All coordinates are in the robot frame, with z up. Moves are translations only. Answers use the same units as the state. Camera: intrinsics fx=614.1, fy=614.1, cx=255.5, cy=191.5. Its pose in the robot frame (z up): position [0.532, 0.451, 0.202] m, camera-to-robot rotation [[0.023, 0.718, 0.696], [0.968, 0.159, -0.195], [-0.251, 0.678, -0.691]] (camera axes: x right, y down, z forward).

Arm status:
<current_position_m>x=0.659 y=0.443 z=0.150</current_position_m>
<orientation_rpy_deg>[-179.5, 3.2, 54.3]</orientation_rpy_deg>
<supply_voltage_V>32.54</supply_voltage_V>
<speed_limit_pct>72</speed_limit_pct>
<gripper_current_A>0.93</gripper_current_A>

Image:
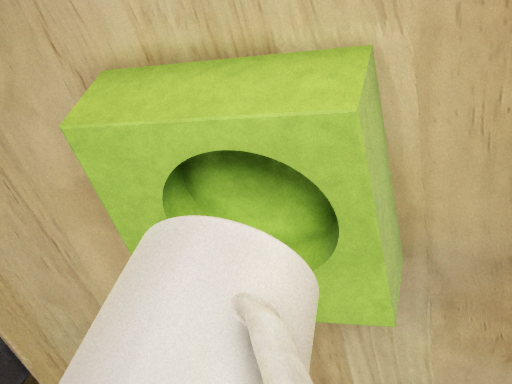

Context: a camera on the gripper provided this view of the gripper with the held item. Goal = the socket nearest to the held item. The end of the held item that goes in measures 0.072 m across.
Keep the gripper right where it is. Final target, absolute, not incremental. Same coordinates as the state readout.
x=0.659 y=0.443 z=0.150
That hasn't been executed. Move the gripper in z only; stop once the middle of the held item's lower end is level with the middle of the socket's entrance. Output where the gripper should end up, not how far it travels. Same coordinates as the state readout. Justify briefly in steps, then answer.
Now at x=0.659 y=0.443 z=0.150
Move by x=0.000 y=0.000 z=-0.027
x: 0.659 + 0.000 = 0.659
y: 0.443 + 0.000 = 0.443
z: 0.150 - 0.027 = 0.123
Final answer: x=0.659 y=0.443 z=0.123
